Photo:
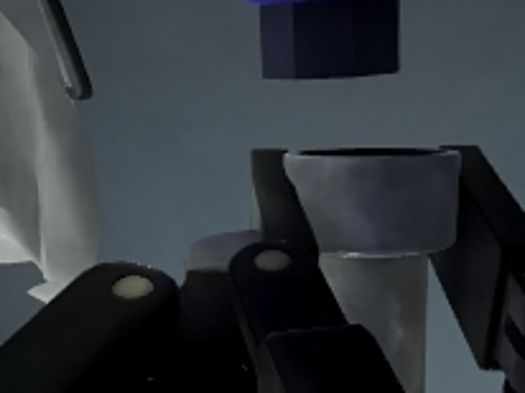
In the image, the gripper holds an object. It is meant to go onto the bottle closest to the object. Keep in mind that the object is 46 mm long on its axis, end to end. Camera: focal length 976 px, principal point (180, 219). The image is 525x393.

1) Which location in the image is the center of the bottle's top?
(332, 73)
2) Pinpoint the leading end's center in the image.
(370, 152)
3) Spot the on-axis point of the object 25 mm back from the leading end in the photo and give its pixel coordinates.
(370, 301)
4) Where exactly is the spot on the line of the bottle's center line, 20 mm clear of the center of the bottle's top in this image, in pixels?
(335, 194)
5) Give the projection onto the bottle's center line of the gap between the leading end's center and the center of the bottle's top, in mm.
13.1 mm
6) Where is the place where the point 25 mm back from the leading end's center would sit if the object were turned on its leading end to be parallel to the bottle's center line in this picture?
(373, 297)
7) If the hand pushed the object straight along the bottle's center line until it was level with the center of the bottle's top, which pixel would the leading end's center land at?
(369, 72)
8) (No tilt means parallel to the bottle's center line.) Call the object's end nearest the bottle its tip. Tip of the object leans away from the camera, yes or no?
Yes
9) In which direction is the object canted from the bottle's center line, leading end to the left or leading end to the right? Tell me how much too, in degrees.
right, 1°
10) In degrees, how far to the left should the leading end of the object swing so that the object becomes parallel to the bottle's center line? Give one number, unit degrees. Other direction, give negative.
1
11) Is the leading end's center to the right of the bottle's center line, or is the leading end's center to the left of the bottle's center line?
right
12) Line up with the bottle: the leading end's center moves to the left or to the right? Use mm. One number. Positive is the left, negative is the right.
5.9
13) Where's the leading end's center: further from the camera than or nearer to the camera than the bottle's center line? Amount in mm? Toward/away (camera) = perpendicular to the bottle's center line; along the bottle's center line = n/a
Hard to tell from this view: probably between 16.0 mm nearer and 7.0 mm further. I'd look again from closer, or from another side.
